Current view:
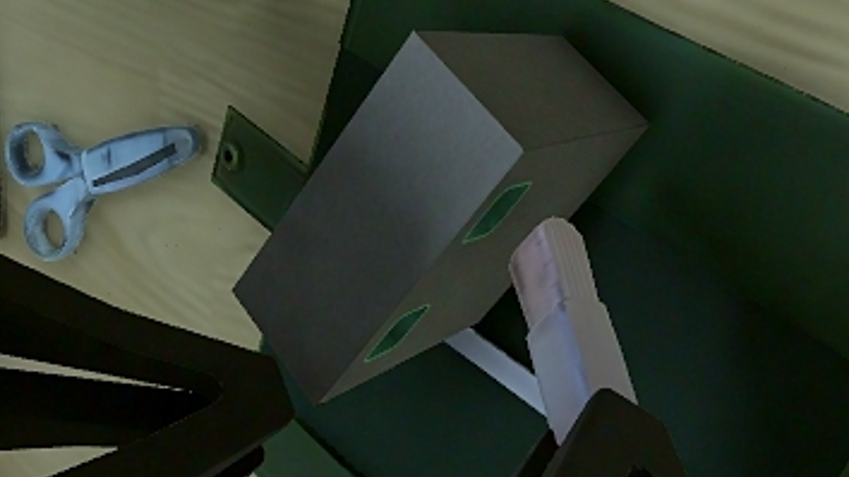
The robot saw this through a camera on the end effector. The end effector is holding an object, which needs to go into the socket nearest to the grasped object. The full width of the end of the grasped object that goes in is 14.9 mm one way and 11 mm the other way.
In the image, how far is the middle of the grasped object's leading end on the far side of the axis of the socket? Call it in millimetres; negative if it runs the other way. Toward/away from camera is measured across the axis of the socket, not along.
0.7

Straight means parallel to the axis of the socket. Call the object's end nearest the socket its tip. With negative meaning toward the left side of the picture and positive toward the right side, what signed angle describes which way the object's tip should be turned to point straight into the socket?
-22°

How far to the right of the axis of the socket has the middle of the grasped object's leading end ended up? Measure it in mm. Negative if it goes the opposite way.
3.4

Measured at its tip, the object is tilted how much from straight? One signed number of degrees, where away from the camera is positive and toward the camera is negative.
+23°

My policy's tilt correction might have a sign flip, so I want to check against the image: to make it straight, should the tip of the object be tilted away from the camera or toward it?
The tip should be tilted toward the camera.

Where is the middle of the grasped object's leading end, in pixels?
(540, 236)

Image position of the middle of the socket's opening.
(497, 212)

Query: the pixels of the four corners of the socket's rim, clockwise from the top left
(504, 190), (532, 182), (491, 231), (461, 242)

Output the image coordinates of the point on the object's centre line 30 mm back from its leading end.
(579, 367)

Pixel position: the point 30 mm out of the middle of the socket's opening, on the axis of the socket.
(592, 319)

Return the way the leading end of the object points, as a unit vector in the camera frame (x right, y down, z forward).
[-0.24, -0.71, 0.66]

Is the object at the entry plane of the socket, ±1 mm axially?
no

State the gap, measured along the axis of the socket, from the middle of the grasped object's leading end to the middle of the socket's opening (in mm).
10.0 mm

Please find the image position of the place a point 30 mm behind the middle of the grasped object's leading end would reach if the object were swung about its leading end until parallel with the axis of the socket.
(639, 346)

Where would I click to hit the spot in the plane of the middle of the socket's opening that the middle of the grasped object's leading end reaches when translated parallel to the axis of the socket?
(510, 202)
